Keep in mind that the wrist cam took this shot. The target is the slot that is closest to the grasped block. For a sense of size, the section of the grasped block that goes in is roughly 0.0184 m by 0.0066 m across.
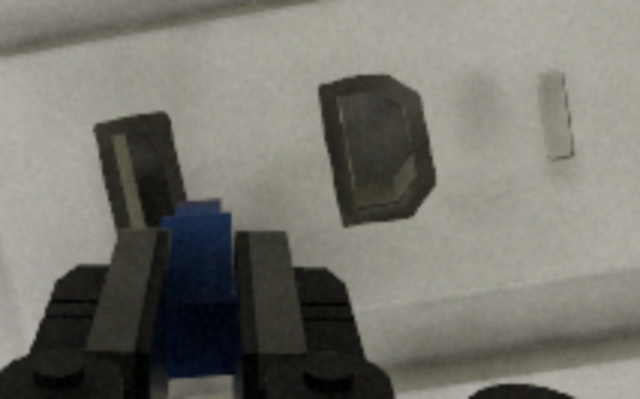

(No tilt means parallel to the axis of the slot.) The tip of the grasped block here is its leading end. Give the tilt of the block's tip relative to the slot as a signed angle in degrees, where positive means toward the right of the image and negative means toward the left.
-4°
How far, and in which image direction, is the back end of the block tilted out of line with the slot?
4° to the right
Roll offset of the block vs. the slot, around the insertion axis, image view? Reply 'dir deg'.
cw 6
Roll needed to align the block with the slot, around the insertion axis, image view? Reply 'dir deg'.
ccw 6
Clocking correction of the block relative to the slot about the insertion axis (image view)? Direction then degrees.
CCW 6 deg
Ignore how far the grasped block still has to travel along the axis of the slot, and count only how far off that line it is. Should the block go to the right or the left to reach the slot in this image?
The left
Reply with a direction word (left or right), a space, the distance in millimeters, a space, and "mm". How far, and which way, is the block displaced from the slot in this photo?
right 12 mm
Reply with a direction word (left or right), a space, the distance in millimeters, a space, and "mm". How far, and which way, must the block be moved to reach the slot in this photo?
left 12 mm
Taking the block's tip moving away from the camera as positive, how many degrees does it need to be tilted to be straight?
-2°
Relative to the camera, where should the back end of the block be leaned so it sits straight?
Away from the camera
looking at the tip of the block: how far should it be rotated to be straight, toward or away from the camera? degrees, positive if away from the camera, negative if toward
-2°
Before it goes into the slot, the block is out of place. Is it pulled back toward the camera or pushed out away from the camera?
Pushed out
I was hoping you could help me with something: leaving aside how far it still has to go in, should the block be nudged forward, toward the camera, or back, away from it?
forward
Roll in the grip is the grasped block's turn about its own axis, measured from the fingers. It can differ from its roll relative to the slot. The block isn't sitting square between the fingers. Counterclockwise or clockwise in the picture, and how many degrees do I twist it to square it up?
Clockwise, 6°
